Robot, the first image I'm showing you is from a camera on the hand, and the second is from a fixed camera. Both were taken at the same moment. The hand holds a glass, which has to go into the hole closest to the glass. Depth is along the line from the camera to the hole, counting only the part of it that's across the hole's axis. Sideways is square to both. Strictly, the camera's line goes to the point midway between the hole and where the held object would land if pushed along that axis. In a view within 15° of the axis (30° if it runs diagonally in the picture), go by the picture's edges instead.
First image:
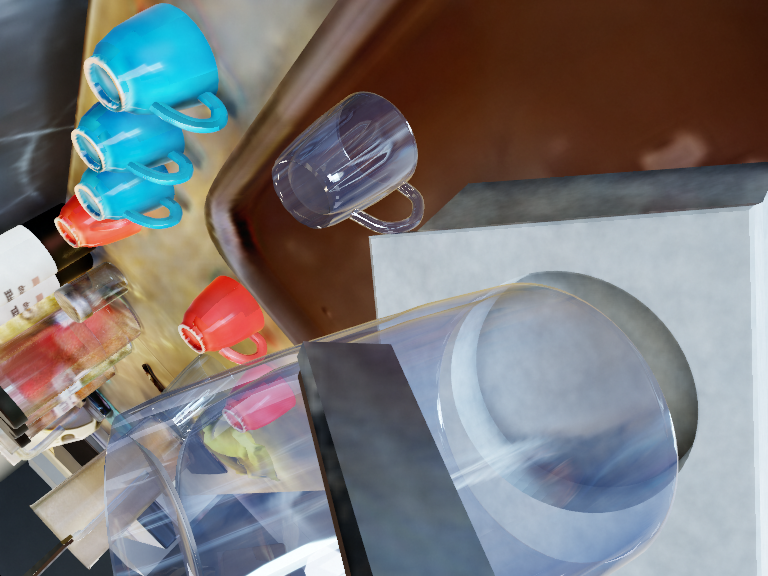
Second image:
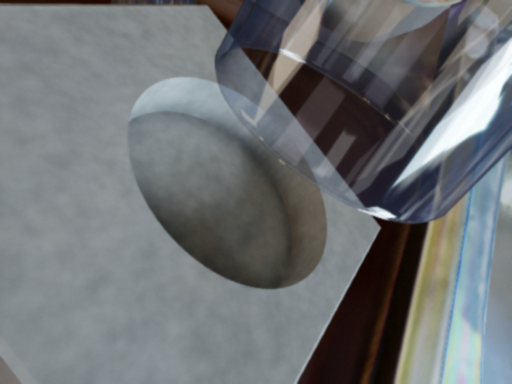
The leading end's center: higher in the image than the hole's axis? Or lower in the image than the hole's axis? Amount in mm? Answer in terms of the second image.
6.7 mm lower
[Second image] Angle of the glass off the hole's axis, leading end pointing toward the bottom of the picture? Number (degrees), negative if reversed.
14
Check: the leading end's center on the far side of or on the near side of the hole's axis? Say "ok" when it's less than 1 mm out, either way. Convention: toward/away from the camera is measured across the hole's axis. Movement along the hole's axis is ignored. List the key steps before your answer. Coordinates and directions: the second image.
The second image: leading end at [334, 123], hole at [242, 172]
The first image: leading end at [536, 422], hole at [558, 393]
Let g be the gap along the axis, d the offset away from the second image's camera, and s the offset downward in the second image
s ≈ 6.7 mm
In the second image it looks 29.7 mm out along the axis: 0.79 g + 0.61 d - 0.02 s = 29.7
In the first image it looks 10.0 mm out along the axis: 0.45 g - 0.56 d - 0.69 s = 10.0
Solving: g = 35.7 mm, d = 2.6 mm
Answer: Far side
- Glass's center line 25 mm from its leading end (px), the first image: [474, 448]
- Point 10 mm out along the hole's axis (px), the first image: [547, 402]
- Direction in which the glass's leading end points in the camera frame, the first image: [0.78, -0.11, 0.62]
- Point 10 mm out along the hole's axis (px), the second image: [260, 156]
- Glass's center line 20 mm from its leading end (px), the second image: [378, 64]
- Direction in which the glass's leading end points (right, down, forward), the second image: [-0.46, 0.68, 0.57]
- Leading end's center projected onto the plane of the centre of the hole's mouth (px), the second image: [258, 184]
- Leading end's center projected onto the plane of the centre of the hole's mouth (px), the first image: [578, 386]
